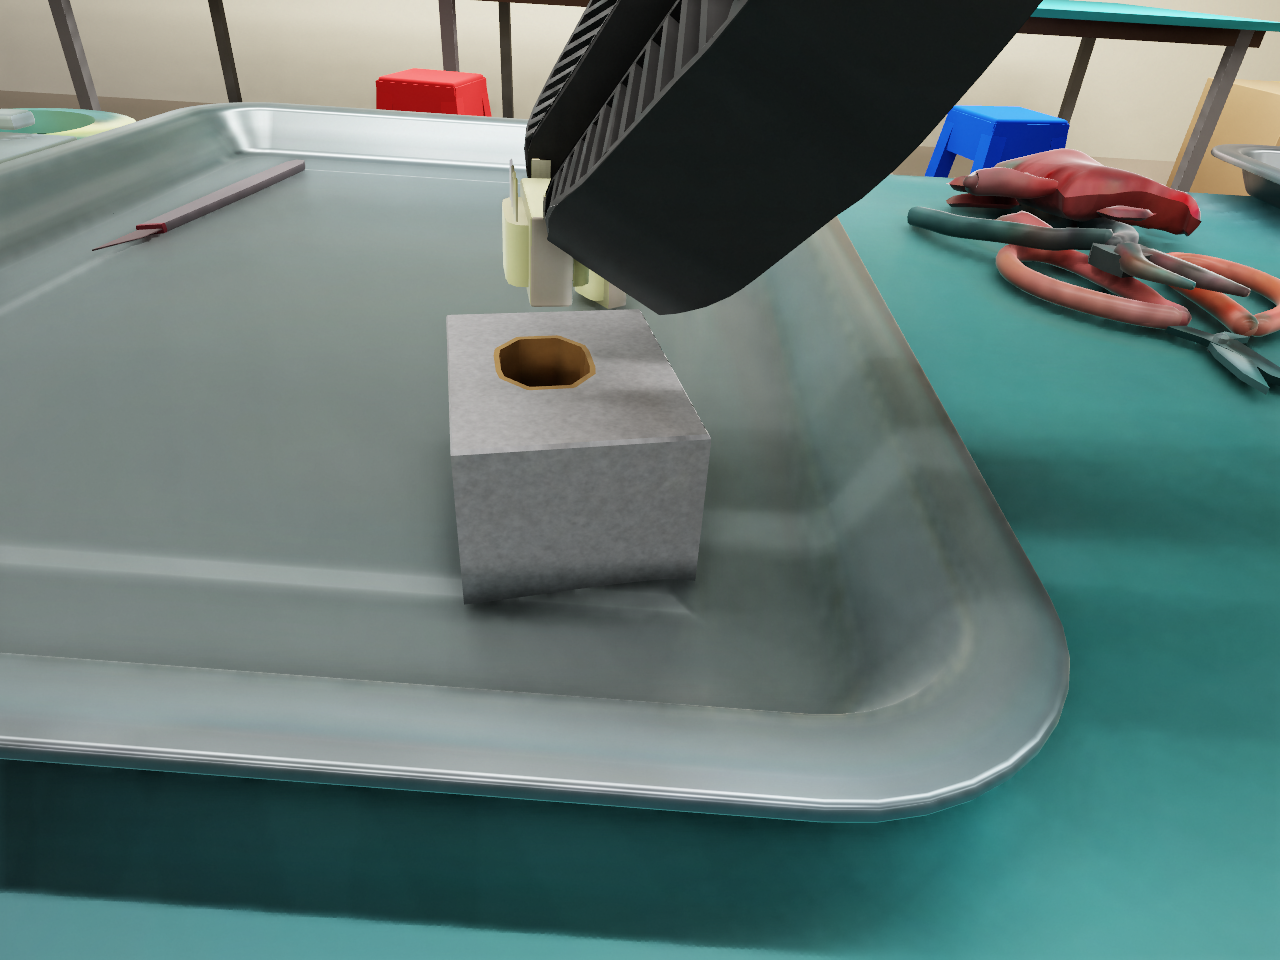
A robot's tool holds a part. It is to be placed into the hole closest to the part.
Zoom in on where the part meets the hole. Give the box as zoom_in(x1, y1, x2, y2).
zoom_in(390, 160, 770, 540)
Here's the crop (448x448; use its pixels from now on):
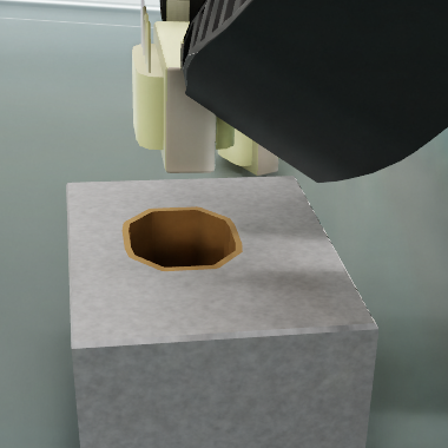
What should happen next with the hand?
Swing the part's back end 4.8 degrees to the far side, pivoting on its bottom. Move the part 1.5 mm to the far side. Then slide it straight in.
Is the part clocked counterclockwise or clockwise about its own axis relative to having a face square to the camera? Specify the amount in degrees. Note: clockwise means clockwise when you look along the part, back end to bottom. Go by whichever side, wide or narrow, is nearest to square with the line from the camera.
counterclockwise, 6.7 degrees
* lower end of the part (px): (183, 146)
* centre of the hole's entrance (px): (181, 236)
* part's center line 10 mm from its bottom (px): (184, 76)
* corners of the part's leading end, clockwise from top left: (153, 120), (199, 120), (215, 174), (165, 175)
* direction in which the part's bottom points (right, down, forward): [-0.09, 0.79, 0.61]
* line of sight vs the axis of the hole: 65.0 degrees
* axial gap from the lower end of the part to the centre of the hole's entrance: 14.6 mm
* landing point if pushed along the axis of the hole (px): (184, 241)
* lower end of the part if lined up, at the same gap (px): (180, 142)
